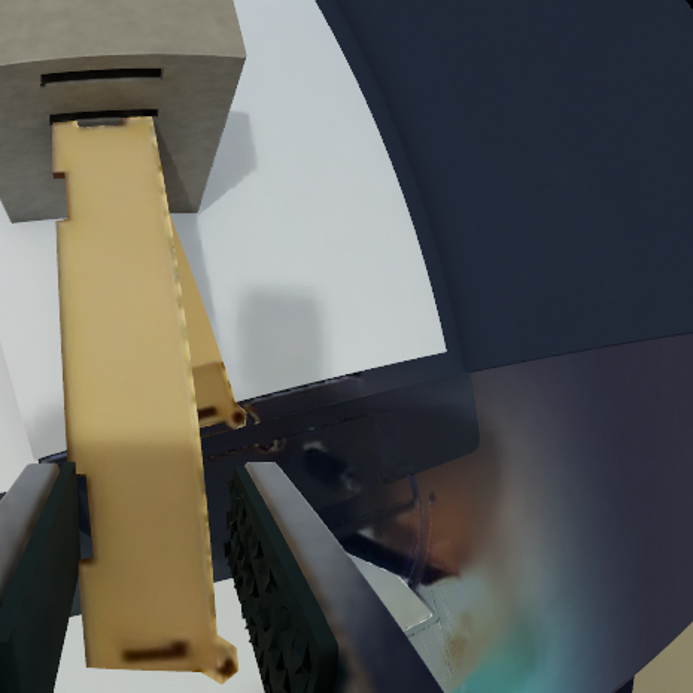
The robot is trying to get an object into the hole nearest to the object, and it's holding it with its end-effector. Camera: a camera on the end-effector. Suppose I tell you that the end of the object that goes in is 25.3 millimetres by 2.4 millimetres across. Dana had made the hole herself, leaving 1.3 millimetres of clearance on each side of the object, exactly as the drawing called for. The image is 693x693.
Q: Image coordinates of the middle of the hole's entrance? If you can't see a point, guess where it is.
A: x=103, y=116
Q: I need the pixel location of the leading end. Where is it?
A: x=102, y=121
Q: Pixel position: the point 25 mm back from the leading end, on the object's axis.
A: x=108, y=189
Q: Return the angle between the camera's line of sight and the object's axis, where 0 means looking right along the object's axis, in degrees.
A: 41
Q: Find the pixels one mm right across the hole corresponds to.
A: 4.0
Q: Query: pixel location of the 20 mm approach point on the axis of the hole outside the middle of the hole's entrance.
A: x=107, y=178
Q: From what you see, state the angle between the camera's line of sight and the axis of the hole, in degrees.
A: 53
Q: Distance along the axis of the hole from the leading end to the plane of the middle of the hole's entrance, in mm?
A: 1.5 mm
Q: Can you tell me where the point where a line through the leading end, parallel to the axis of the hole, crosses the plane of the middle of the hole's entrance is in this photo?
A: x=102, y=117
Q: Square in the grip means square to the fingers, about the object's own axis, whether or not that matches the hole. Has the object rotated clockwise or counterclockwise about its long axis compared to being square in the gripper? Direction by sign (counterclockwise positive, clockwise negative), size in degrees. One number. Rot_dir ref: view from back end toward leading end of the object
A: -2
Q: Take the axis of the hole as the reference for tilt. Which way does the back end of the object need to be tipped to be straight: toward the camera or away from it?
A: The back end needs to be tipped away from the camera.
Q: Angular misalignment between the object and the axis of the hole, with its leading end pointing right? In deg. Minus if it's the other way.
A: -1
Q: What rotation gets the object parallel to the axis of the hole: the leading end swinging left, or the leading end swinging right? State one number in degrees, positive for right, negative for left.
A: 1
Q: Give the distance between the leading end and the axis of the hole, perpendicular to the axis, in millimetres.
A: 0.5
